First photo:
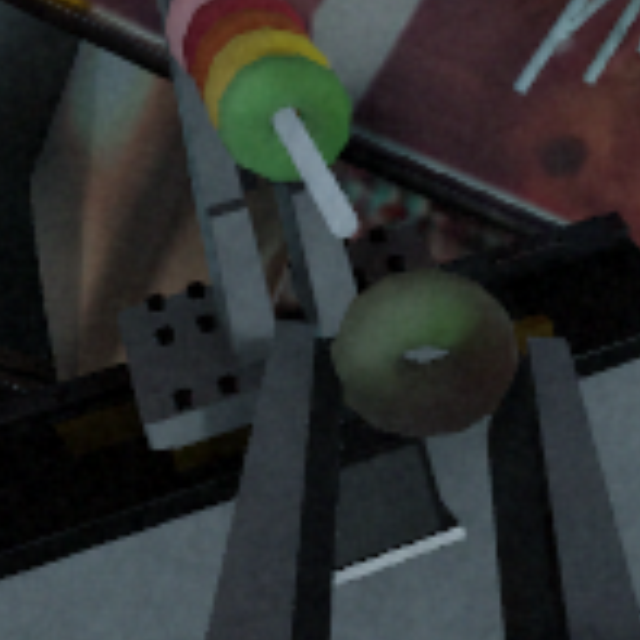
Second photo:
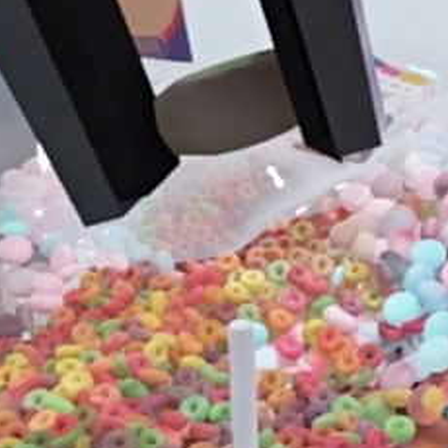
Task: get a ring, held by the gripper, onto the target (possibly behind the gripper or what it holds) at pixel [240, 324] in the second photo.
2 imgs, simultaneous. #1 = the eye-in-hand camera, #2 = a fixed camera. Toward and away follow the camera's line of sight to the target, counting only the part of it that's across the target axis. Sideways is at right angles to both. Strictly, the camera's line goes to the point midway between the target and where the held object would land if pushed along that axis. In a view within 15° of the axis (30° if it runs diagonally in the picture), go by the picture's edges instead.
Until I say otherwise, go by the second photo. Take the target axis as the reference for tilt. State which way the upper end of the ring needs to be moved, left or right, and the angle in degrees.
Right, 17 degrees

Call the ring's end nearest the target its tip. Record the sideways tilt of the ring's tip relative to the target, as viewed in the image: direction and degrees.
Right, 17°

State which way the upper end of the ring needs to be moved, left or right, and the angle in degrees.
Right, 17 degrees

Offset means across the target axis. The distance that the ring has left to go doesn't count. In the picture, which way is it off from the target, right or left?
right

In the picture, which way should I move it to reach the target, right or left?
left

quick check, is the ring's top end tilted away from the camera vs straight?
no

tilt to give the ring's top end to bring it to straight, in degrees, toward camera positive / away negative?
-2°

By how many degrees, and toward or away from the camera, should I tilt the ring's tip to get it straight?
2 degrees, toward the camera.
